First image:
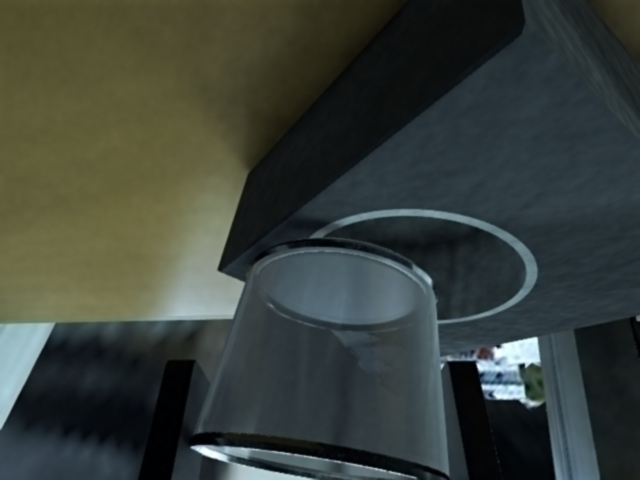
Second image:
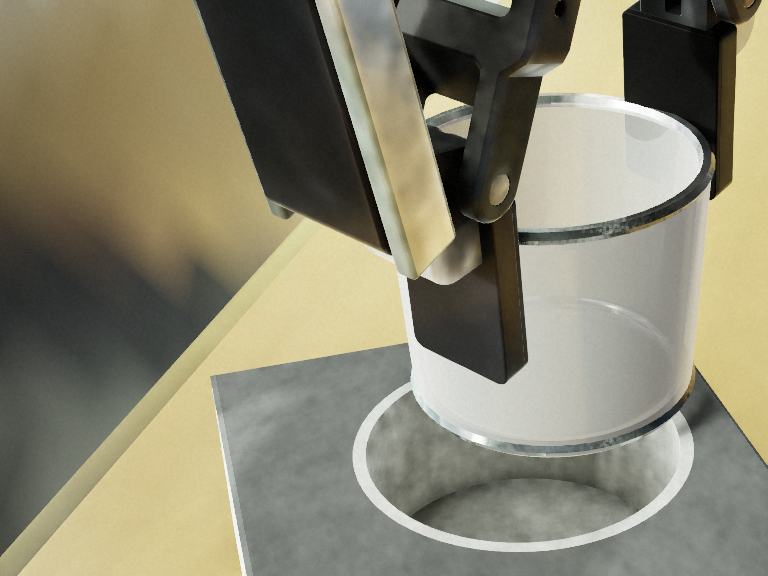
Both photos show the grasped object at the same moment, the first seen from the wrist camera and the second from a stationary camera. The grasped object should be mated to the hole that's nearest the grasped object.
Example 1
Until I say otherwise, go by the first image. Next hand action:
Move the grasped object 20 mm right and 7 mm closer to the camera. Then slide it straight in.
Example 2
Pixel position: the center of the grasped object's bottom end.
x=340, y=284
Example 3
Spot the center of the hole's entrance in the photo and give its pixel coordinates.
x=410, y=278
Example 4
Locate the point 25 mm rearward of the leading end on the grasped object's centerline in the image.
x=330, y=364
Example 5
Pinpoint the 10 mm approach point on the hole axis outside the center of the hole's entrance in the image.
x=408, y=310
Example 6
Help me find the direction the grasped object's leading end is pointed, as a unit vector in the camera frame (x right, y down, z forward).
[0.14, -0.83, 0.54]
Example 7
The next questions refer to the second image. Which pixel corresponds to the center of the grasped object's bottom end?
x=551, y=382
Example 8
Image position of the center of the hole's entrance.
x=521, y=443
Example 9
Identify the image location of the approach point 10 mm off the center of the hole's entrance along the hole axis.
x=519, y=401
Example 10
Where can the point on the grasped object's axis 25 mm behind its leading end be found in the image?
x=548, y=276
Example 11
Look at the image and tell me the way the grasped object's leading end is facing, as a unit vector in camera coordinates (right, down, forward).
[0.08, 0.87, 0.49]
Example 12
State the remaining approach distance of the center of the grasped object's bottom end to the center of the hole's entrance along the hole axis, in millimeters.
1 mm
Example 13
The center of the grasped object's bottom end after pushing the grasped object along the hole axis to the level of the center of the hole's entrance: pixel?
x=551, y=385
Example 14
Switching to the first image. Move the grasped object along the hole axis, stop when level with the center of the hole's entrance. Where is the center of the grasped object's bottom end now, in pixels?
x=341, y=282
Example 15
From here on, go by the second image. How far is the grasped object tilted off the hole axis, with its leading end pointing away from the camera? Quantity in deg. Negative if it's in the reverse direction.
+0.6
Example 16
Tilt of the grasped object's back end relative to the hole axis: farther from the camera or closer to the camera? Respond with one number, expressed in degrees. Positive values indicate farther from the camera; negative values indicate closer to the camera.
-0.6
